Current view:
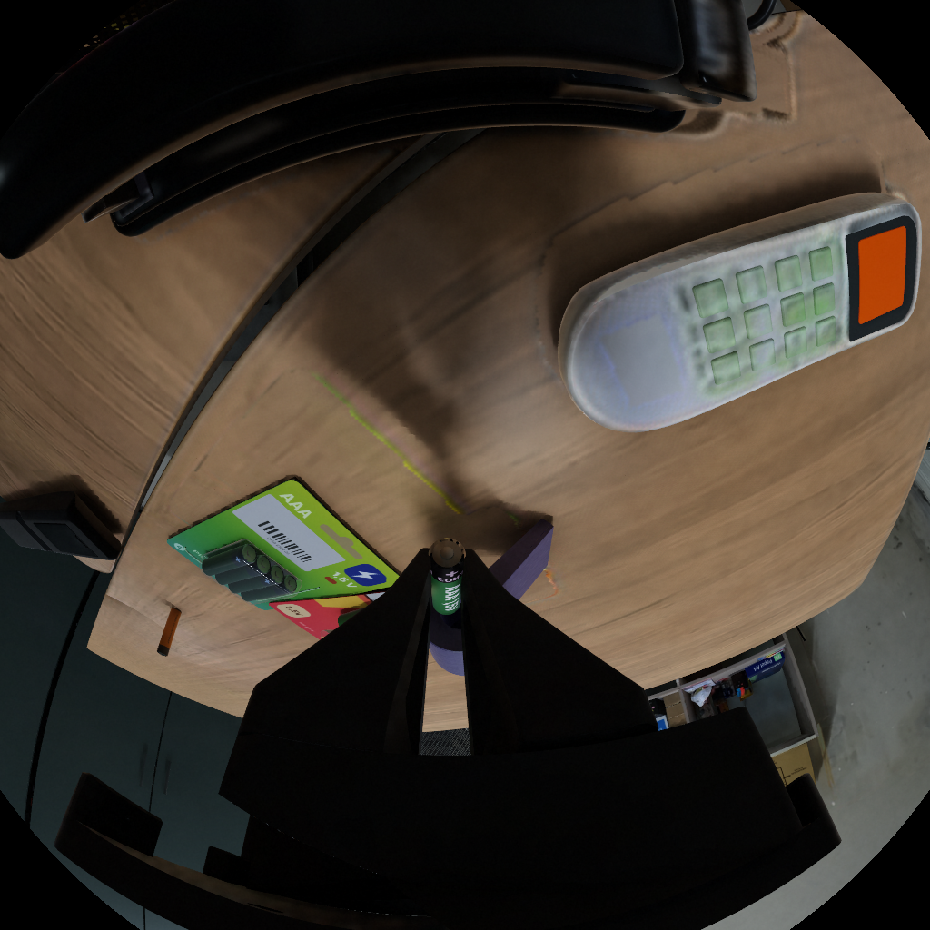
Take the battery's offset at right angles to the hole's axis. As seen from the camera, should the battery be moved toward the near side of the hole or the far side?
near
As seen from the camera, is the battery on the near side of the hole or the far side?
far
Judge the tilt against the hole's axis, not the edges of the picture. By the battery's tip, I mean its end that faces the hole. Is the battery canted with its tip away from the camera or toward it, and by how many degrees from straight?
Tip away from the camera, 9.7°
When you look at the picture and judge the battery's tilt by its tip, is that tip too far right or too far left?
The tip is too far left.
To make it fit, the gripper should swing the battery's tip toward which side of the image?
Right
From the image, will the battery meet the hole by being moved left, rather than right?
No
